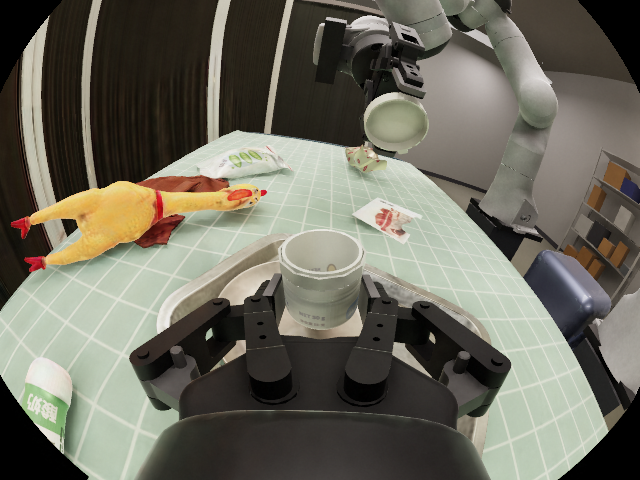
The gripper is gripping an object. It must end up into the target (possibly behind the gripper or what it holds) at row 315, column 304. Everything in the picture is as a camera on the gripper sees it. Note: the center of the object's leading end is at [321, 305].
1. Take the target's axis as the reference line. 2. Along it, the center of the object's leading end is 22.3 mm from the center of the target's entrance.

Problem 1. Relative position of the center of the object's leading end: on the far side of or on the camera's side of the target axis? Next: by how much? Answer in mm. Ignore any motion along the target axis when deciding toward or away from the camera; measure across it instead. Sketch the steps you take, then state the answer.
Lower end at [321, 305], target at [304, 315]
Gap along the axis ≈ 22.3 mm
Pushed straight in, it lands at [316, 324]
Its miss has a component of 5.6 px towards the camera
Scale that way ≈ 1.02 px/mm
Offset = 5.6 / 1.02 = 5.5 mm
Answer: camera's side, 5.5 mm

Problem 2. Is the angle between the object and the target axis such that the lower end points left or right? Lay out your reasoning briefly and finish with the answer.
Lower end at [321, 305]
30 mm back along its center line: [321, 270]
If it were straight, that would be at [330, 272]
The difference has a component of 8.6 px left
At about 1.66 px/mm, that's 8.6 / 1.66 = 5.2 mm
Its top leans asin(5.2 / 30) = 10° that way, so its lower end points right
Answer: right

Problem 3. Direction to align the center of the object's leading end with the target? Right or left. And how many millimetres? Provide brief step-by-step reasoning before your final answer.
Lower end at [321, 305], target at [304, 315]
Gap along the axis ≈ 22.3 mm
Pushed straight in, it lands at [316, 324]
Its miss has a component of 13.6 px right
Scale that way ≈ 1.33 px/mm
Offset = 13.6 / 1.33 = 10.2 mm
Answer: left, 10.2 mm

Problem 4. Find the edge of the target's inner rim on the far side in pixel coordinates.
[318, 263]

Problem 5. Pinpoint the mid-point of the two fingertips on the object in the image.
[321, 290]

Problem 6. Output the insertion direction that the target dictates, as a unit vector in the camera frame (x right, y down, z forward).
[-0.17, 0.83, 0.53]

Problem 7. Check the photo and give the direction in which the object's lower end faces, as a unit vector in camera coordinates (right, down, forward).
[0.00, 0.86, 0.52]

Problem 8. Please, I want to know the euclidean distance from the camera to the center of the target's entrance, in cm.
18.7 cm

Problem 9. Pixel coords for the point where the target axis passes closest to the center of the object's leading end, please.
[308, 296]
